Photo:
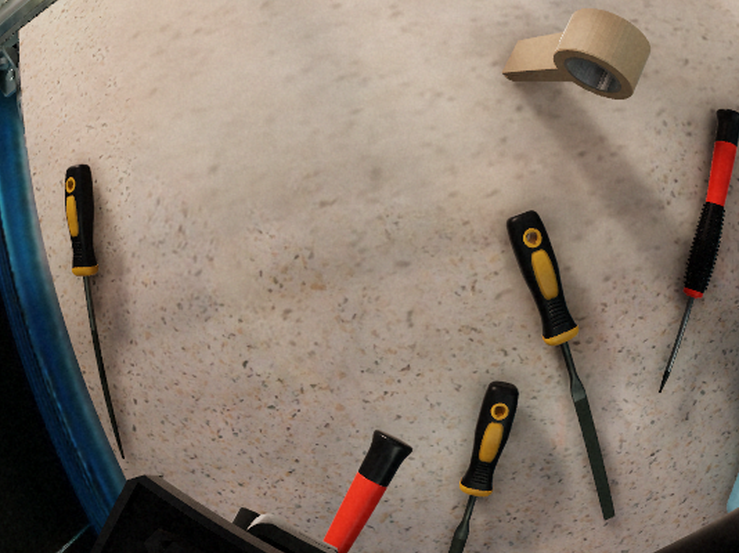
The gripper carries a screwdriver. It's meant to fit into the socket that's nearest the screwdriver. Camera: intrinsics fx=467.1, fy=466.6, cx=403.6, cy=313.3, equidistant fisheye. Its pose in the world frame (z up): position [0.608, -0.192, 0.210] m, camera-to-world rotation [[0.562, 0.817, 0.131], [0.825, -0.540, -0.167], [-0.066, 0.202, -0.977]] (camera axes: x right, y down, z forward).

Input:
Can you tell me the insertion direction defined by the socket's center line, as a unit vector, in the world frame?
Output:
[-0.50, 0.87, 0.00]
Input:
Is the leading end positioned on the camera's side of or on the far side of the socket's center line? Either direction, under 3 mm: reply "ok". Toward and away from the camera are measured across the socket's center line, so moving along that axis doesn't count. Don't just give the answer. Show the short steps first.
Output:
Leading end at (395, 437), socket at (592, 75)
Gap along the axis ≈ 146.9 mm
Pushed straight in, it lands at (588, 58)
Its miss has a component of 13.2 px towards the camera
Scale that way ≈ 1.15 px/mm
Offset = 13.2 / 1.15 = 11.5 mm
So: Camera's side
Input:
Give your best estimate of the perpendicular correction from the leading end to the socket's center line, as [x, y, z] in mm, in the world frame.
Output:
[4.6, 2.6, -10.8]
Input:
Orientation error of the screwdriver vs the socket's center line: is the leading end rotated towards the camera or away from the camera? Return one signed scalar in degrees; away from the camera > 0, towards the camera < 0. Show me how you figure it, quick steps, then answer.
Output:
If it were straight, the screwdriver would be seen about 116° from end-on
It's seen about 93° from end-on
Its rear end leans 116 - 93 = 23° towards the camera, so its leading end points away from the camera
So: 23
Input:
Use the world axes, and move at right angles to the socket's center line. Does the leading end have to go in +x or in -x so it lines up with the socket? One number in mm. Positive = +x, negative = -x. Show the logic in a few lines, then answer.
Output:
Move right ≈ 3.6 mm, along [0.86, 0.49, 0.16]
Move away from the camera ≈ 11.5 mm, along [0.13, 0.08, -0.99]
x: 3.6 × 0.86 + 11.5 × 0.13 = 4.6 mm
So: 4.6
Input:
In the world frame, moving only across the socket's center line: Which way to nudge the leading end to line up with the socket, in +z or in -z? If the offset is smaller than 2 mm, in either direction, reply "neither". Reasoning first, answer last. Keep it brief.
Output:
Move right ≈ 3.6 mm, along [0.86, 0.49, 0.16]
Move away from the camera ≈ 11.5 mm, along [0.13, 0.08, -0.99]
z: 3.6 × 0.16 + 11.5 × -0.99 = -10.8 mm
So: -z
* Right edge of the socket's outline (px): (616, 88)
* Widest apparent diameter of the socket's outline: 54 px
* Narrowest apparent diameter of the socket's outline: 21 px
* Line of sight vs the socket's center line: 66°
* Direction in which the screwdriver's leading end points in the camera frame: [0.46, -0.87, 0.19]
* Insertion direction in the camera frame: [0.44, -0.87, -0.21]
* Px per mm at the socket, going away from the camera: 1.1
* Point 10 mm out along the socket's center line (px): (582, 97)
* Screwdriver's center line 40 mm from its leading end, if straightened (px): (351, 515)
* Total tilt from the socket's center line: 23°
